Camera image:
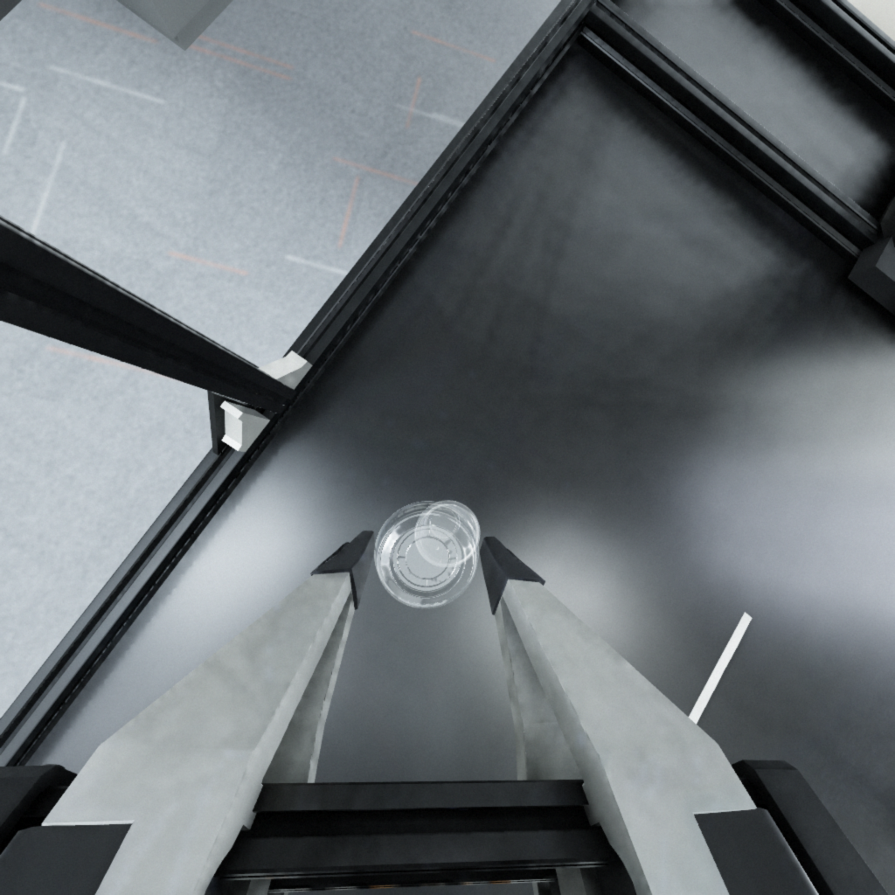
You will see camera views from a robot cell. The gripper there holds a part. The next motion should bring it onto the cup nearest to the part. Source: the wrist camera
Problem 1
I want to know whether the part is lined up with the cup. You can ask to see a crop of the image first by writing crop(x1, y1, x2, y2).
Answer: crop(320, 420, 530, 630)
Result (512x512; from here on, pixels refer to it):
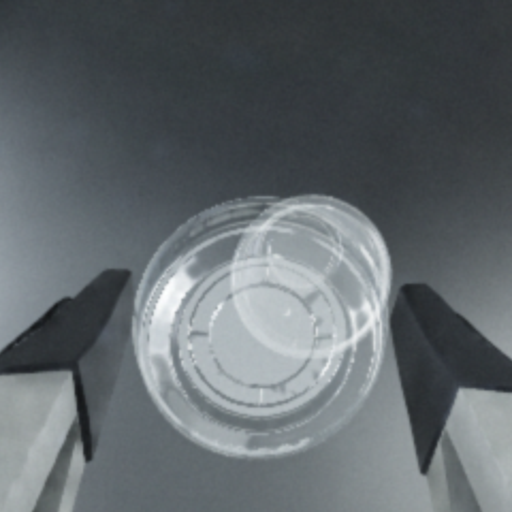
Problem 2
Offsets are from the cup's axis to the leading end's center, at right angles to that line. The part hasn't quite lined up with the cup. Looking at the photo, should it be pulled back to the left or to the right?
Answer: It should be pulled back to the right.
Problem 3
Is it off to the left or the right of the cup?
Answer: left
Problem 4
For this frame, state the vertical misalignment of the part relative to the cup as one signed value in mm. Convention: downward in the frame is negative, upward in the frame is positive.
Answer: +6 mm
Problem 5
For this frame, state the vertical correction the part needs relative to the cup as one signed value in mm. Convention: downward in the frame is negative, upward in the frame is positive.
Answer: -6 mm
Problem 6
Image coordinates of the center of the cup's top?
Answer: (312, 277)
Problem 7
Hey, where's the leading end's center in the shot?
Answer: (262, 324)
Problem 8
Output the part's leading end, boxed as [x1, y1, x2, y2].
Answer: [133, 196, 387, 448]
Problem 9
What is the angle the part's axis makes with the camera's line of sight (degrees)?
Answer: 24°
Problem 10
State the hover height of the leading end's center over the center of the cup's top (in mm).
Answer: 58 mm
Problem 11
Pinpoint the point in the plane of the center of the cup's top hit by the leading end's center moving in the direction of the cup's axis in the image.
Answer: (256, 254)
